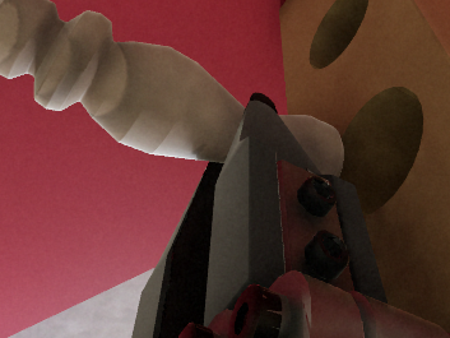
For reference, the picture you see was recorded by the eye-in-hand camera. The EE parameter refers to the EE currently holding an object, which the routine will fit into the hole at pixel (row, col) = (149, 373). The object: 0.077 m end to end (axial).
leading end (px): (317, 175)
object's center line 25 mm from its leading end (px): (224, 128)
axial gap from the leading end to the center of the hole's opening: 1.1 mm
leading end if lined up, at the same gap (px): (368, 146)
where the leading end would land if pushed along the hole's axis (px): (321, 177)

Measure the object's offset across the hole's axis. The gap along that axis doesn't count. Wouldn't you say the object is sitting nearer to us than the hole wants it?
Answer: No

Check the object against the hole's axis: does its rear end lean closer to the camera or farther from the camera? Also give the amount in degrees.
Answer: 0°

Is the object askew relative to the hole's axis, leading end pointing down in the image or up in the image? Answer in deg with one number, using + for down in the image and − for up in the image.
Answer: 1

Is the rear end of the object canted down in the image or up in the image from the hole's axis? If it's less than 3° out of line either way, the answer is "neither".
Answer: neither
